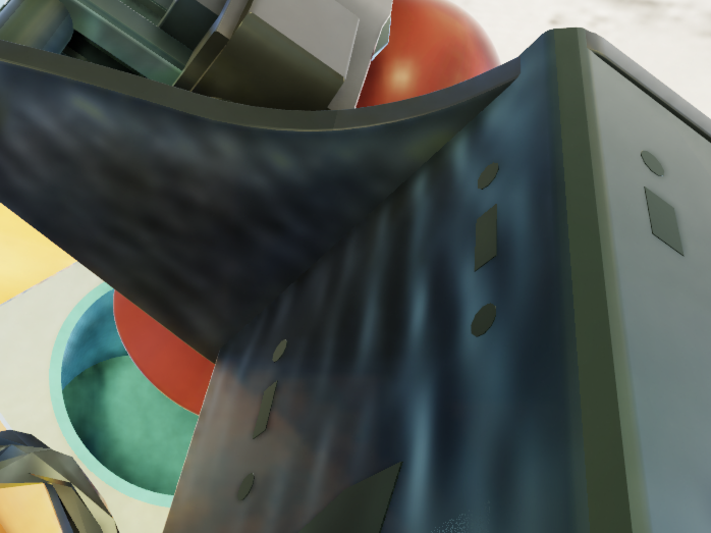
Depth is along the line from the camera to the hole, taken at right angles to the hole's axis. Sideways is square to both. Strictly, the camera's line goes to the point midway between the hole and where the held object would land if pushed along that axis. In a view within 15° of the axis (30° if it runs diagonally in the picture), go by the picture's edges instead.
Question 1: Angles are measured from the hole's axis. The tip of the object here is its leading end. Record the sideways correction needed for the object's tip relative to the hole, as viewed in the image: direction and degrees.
Right, 7.1°
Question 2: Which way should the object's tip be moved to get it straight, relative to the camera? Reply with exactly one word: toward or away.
away
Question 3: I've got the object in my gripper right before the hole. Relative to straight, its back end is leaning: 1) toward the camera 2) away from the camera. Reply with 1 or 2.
2
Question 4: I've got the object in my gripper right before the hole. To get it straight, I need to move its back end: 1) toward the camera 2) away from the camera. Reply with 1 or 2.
1
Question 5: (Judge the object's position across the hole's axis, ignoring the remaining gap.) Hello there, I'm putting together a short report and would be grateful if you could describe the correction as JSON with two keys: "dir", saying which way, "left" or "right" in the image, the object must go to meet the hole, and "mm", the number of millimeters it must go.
{"dir": "left", "mm": 1.2}
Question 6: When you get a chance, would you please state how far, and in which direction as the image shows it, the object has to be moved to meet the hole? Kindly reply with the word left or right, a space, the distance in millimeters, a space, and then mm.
left 1.2 mm
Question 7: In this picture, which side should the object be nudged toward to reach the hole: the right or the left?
It should be nudged toward the left.
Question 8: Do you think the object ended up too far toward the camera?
No
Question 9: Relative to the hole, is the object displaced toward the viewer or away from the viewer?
Away from the viewer
